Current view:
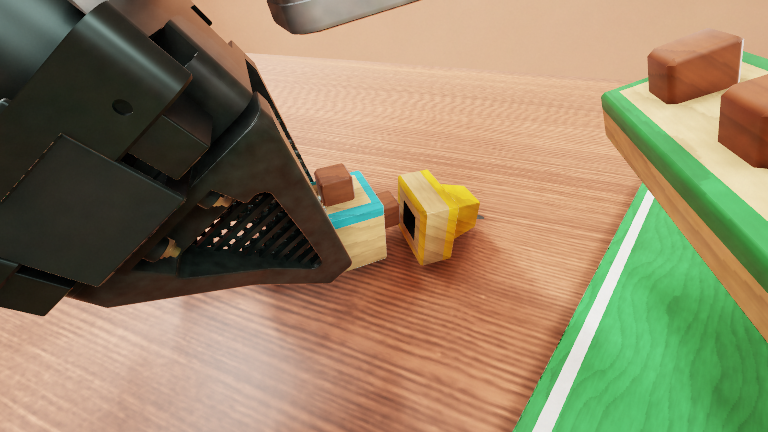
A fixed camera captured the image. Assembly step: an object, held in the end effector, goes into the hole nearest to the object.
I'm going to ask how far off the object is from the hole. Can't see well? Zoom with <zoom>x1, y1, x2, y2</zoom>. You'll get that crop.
<zoom>290, 140, 420, 270</zoom>
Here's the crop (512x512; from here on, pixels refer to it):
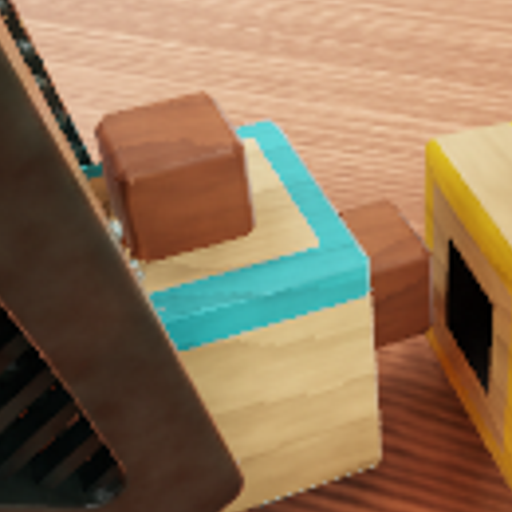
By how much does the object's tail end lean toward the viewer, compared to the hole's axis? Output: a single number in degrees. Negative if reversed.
1.6
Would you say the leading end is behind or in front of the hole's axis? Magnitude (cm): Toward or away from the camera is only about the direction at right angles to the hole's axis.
0.67 cm behind
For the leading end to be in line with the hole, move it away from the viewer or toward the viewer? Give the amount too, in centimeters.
0.67 cm toward
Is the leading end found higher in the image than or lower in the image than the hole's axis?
Higher
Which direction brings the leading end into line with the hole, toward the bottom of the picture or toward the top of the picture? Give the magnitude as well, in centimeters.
0.75 cm down
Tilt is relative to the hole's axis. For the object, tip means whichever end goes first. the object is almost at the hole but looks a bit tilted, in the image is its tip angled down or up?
its tip is angled up.
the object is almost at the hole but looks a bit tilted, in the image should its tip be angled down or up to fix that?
its tip should be angled down.
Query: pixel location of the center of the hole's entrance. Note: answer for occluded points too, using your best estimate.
(467, 316)
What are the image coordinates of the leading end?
(415, 263)
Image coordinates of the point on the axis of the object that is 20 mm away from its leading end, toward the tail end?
(259, 309)
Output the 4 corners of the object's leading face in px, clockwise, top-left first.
(391, 189), (437, 249), (439, 338), (396, 276)
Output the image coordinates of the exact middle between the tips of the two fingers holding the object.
(160, 423)
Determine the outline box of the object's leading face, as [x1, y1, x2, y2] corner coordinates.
[391, 189, 439, 338]
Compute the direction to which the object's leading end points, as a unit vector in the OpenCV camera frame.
[0.93, -0.28, 0.26]
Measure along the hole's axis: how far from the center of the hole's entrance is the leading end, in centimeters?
0.29 cm
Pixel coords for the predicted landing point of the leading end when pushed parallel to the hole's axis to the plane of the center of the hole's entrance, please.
(437, 258)
